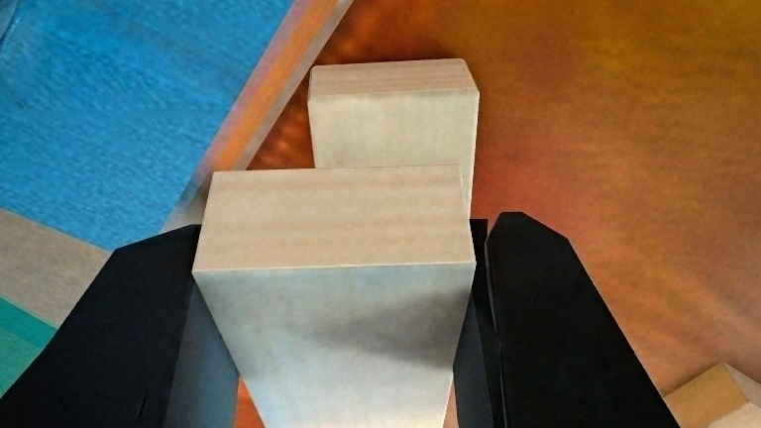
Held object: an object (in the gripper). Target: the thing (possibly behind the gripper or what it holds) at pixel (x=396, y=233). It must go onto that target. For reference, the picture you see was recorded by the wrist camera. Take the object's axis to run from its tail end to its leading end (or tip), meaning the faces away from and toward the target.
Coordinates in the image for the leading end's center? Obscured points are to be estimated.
(350, 300)
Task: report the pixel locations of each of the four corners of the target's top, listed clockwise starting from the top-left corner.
(304, 97), (482, 87), (463, 330), (334, 339)
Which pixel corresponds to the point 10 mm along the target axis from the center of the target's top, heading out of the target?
(400, 266)
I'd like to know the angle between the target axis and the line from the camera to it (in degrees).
39
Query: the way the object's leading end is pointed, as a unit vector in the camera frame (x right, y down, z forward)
[-0.03, -0.77, 0.64]
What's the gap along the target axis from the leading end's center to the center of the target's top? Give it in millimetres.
25.5 mm
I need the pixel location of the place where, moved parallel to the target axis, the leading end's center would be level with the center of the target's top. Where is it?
(348, 206)
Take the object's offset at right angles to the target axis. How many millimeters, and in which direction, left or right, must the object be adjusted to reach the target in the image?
9.2 mm, right
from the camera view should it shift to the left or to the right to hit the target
to the right
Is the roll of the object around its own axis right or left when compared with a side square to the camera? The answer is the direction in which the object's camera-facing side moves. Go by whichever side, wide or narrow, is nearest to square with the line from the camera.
left
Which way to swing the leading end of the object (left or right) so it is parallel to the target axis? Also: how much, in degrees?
2° left
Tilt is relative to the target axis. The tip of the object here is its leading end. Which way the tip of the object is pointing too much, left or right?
It points too much to the right.
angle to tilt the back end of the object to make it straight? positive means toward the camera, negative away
+13°
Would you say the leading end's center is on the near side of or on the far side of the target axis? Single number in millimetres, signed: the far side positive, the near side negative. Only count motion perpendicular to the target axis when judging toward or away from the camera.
-7.7
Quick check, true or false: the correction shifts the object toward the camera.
False
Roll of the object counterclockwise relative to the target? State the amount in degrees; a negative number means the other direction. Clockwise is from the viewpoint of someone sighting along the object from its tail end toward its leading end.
-1
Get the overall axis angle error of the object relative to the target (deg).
13
